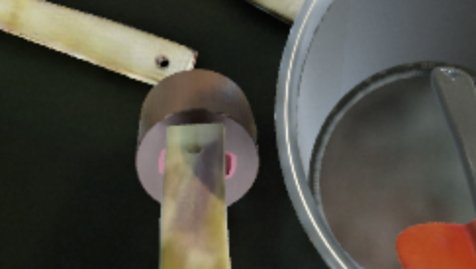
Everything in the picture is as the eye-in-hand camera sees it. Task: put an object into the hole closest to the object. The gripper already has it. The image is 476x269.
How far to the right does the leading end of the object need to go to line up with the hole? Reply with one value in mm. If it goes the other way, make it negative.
0
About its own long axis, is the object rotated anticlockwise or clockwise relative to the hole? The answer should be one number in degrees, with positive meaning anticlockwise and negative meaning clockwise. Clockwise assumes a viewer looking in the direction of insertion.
10
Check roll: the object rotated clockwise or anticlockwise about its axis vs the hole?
anticlockwise
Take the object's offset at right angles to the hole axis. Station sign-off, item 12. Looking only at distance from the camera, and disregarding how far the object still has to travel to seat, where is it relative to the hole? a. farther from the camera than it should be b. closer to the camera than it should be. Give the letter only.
b
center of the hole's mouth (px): (197, 164)
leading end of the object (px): (195, 129)
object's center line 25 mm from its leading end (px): (196, 162)
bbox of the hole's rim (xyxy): [163, 149, 231, 178]
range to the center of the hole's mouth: 28.1 cm
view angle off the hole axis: 33°
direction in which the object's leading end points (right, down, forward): [-0.03, -0.51, 0.86]
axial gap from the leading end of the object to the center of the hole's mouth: 5 mm
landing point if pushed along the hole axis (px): (195, 123)
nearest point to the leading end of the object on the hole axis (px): (197, 170)
